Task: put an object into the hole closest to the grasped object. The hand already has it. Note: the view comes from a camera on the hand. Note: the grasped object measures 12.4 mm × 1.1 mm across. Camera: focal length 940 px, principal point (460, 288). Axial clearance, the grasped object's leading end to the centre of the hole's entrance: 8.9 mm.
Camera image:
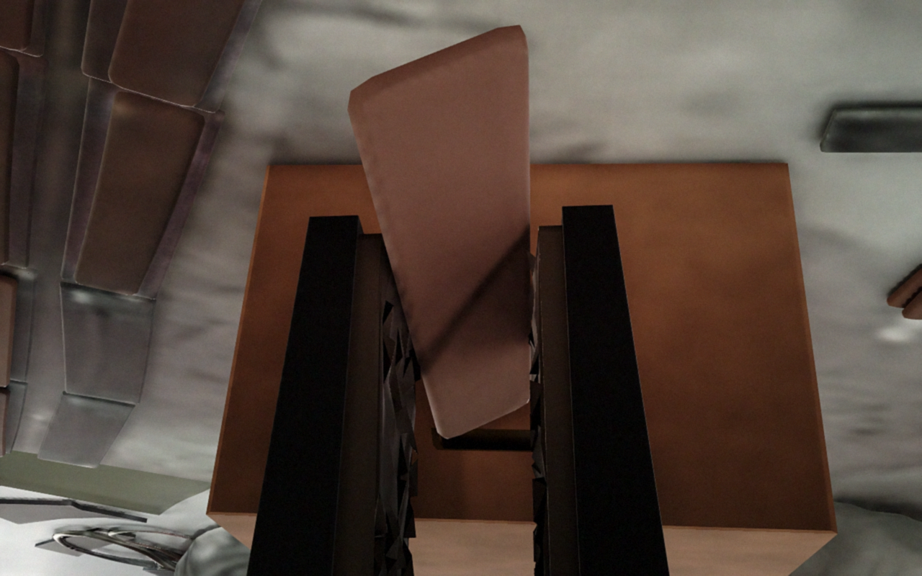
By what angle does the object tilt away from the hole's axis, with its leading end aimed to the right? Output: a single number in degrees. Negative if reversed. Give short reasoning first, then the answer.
Leading end at (487, 420)
50 mm back along its center line: (457, 197)
If it were straight, that would be at (451, 196)
The difference has a component of 5.7 px to the right
At about 13.25 px/mm, that's 5.7 / 13.25 = 0.4 mm
Its tail end leans asin(0.4 / 50) = 0° that way
Answer: 0
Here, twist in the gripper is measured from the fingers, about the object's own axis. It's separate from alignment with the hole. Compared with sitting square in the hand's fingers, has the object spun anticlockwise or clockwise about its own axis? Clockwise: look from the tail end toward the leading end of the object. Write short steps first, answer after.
Across its leading end, its midline runs from (442, 440) to (530, 401)
Square in the fingers, that would run from (438, 421) to (535, 420)
So it's rolled about 25° anticlockwise
Answer: anticlockwise
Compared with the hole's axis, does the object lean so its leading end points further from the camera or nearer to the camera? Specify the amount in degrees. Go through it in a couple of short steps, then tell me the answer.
Leading end at (487, 420)
50 mm back along its center line: (457, 197)
If it were straight, that would be at (451, 196)
The difference has a component of 1.6 px nearer to the camera
At about 11.09 px/mm, that's 1.6 / 11.09 = 0.1 mm
Its tail end leans asin(0.1 / 50) = 0° that way
Answer: 0°
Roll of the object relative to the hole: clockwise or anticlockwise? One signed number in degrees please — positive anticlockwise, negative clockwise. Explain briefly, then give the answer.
Across its leading end, its midline runs from (442, 440) to (530, 401)
Matched to the hole, that would run from (439, 419) to (535, 421)
So it's rolled about 27° anticlockwise
Answer: 27
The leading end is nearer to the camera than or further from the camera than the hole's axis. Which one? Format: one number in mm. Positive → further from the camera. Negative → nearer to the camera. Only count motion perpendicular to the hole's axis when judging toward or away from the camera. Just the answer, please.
-0.5
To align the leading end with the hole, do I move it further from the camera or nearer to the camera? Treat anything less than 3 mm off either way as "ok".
ok
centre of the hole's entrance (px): (490, 440)
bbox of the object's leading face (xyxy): [443, 397, 529, 441]
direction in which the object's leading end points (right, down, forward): [0.07, 0.46, 0.88]
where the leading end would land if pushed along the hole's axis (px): (490, 443)
